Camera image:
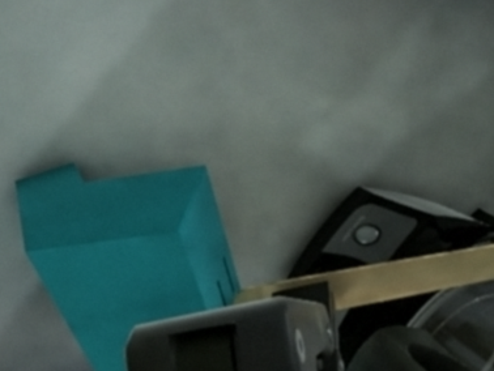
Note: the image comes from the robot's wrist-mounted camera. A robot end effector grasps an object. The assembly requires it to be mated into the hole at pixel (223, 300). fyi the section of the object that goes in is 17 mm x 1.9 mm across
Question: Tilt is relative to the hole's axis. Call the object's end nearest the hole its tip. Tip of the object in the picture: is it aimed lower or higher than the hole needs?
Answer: lower
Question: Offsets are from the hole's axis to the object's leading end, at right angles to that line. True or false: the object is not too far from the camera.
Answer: False
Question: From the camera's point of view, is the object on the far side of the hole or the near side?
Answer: The far side
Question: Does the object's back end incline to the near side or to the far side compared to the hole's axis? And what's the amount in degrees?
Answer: far side, 3.1°
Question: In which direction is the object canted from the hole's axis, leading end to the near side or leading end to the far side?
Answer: near side
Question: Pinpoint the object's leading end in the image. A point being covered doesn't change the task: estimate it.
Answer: x=233, y=309
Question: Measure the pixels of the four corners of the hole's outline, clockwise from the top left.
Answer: x=218, y=279, x=229, y=315, x=228, y=320, x=217, y=283
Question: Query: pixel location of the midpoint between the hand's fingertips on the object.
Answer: x=302, y=298
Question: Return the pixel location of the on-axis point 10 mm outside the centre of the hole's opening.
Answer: x=249, y=296
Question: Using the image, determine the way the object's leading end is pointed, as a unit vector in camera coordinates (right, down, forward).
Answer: [-0.98, 0.18, 0.04]
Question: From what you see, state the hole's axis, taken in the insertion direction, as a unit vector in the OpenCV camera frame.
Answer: [-0.99, 0.12, 0.10]
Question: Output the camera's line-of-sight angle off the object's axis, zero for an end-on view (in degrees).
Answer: 79.5°
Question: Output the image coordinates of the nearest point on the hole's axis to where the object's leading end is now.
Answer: x=228, y=299
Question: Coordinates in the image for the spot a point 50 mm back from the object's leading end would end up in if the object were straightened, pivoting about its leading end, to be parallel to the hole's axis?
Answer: x=363, y=295
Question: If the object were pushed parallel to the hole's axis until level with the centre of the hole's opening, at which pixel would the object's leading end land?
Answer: x=228, y=310
